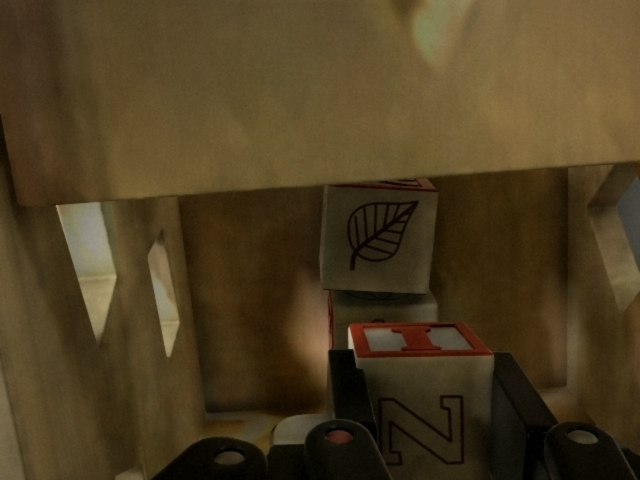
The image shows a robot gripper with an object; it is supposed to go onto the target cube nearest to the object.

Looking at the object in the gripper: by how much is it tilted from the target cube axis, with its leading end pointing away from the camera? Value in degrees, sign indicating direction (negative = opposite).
+7
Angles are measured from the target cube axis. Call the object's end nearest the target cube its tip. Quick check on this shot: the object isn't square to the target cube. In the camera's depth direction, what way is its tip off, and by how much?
Away from the camera, 7°
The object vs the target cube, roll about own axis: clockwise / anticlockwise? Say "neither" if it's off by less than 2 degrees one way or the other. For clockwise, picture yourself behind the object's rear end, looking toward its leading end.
neither
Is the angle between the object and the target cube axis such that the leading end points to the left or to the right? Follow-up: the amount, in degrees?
2 degrees left
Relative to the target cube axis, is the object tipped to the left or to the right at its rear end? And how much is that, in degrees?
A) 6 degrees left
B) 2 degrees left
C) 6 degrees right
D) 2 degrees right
D
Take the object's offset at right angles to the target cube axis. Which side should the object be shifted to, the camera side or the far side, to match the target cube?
The far side, 2.0 mm.
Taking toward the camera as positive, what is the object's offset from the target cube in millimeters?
2.0 mm
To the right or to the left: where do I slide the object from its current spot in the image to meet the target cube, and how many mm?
To the left, 3.6 mm
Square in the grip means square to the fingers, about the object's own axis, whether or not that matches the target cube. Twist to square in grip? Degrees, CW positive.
+2°
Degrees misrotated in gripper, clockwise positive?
-2°
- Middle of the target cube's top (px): [385, 355]
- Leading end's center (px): [406, 381]
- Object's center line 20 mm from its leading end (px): [418, 408]
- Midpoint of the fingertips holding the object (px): [415, 392]
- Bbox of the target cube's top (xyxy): [330, 303, 439, 405]
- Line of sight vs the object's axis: 20 degrees
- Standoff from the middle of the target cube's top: 23.2 mm
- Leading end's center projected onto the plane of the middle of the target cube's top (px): [395, 345]
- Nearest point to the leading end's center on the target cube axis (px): [394, 391]
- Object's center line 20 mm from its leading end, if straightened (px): [417, 419]
